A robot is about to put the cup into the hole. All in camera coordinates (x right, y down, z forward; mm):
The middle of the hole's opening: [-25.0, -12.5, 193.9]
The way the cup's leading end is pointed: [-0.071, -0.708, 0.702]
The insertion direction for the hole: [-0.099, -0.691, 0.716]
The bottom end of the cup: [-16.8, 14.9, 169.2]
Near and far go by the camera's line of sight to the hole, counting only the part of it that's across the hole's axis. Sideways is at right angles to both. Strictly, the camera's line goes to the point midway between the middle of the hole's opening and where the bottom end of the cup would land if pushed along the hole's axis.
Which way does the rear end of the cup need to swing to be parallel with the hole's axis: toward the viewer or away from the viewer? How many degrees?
toward, 1.4 degrees
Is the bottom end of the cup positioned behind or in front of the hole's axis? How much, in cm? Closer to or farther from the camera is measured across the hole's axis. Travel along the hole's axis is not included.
behind, 0.23 cm
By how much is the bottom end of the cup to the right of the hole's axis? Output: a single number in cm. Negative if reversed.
+0.46
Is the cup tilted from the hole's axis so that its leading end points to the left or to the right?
right
